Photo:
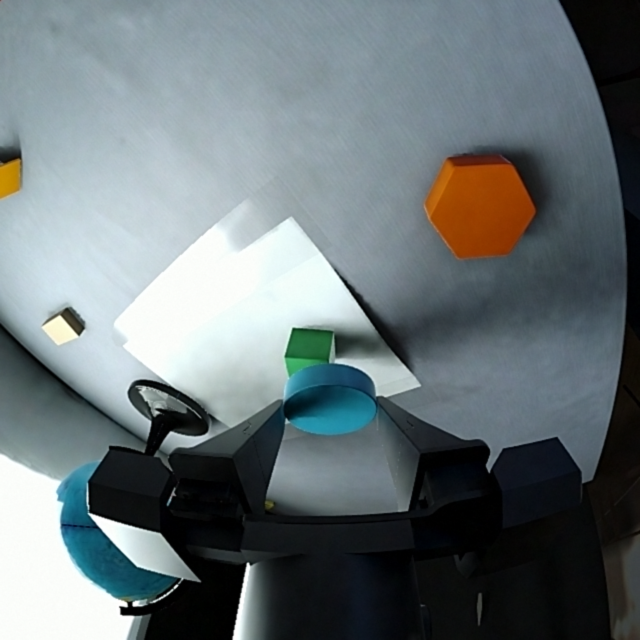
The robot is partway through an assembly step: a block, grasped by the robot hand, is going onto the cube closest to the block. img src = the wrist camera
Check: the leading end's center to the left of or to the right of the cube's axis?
Right
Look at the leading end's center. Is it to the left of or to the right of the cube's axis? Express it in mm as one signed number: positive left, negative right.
-14.5
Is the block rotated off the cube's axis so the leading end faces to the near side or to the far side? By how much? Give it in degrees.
Far side, 2.0 degrees
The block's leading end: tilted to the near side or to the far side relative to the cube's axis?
Far side
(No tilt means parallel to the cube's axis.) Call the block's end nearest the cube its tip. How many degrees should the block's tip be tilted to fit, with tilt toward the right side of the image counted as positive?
6.8°
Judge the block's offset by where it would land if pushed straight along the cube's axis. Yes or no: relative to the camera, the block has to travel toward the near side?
No
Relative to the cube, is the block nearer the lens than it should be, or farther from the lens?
Nearer
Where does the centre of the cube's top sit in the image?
(308, 373)
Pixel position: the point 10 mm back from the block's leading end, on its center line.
(330, 406)
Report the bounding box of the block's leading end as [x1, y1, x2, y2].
[284, 362, 374, 415]
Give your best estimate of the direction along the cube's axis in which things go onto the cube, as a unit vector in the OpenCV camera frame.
[0.14, -0.67, 0.73]
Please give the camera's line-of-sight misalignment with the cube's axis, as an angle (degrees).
53.2 degrees
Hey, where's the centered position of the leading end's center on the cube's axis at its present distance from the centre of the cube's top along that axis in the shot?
(304, 391)
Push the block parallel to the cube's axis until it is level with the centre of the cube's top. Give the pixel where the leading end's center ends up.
(332, 373)
